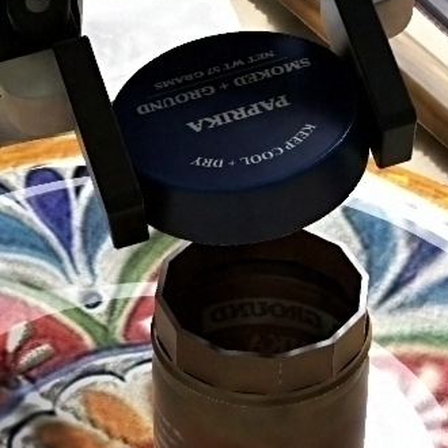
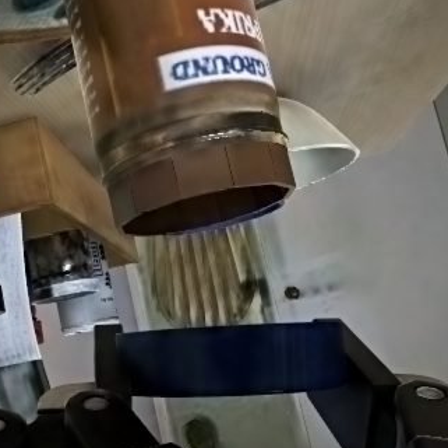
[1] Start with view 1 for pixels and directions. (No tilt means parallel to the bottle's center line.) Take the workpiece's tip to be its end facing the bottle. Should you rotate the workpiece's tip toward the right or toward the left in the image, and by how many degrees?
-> Toward the left, 8°
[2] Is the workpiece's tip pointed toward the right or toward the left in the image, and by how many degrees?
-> Toward the right, 8°
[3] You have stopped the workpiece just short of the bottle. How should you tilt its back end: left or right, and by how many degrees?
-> Right, 8°
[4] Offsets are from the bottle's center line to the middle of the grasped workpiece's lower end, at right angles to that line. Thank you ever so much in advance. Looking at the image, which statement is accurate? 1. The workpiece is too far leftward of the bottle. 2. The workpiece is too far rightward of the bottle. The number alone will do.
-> 1
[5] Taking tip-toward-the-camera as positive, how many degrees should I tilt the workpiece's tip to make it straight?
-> 3 degrees
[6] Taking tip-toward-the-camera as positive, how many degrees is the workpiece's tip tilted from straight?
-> -3 degrees
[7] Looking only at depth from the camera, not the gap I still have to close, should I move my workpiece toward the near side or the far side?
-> Toward the near side.
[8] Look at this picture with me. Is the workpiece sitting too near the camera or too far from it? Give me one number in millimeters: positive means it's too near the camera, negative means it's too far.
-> -6.1 mm
